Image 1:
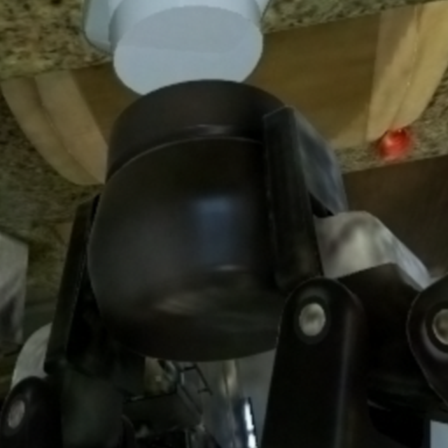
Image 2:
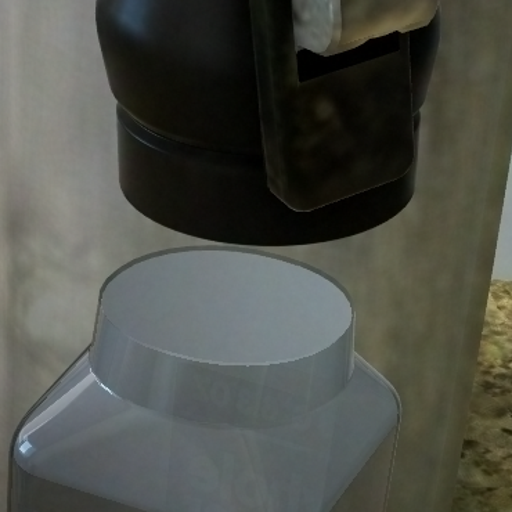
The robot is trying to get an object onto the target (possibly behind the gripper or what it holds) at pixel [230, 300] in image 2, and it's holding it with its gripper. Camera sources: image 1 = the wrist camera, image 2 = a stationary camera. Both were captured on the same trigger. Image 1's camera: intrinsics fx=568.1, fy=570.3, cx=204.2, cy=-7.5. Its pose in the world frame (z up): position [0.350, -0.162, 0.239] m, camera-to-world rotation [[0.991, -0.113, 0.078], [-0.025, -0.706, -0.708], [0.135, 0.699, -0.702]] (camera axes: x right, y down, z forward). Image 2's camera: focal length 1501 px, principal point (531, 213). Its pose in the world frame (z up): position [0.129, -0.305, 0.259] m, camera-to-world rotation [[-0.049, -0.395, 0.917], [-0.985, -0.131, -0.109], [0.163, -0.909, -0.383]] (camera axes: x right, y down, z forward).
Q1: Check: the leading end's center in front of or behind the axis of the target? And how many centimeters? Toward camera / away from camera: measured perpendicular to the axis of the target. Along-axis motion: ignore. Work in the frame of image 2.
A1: Behind, 0.1 cm
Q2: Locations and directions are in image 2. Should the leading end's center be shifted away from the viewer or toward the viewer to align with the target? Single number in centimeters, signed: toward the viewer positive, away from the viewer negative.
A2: +0.1
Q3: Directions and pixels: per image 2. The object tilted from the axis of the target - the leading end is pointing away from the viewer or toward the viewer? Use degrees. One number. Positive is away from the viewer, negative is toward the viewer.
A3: +3
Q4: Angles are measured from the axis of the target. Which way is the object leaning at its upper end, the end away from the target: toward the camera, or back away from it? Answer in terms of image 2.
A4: Toward the camera
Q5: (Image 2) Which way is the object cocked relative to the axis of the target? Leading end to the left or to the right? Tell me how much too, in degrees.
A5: Right, 4 deg
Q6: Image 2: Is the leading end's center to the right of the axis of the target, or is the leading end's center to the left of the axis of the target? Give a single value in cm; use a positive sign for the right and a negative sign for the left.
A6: +0.4
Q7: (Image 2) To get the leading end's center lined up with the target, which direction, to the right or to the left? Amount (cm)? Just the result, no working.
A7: Left, 0.4 cm
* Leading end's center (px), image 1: (203, 139)
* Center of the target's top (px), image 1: (189, 59)
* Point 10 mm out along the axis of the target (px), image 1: (193, 89)
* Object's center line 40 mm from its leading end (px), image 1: (218, 310)
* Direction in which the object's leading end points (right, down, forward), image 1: [-0.07, -0.65, 0.75]
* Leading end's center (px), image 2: (270, 179)
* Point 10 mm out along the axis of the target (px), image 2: (235, 246)
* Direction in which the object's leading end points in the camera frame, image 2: [-0.10, 0.89, 0.44]
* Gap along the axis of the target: 2.2 cm
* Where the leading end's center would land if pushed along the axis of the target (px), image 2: (257, 300)
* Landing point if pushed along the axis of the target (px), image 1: (193, 69)
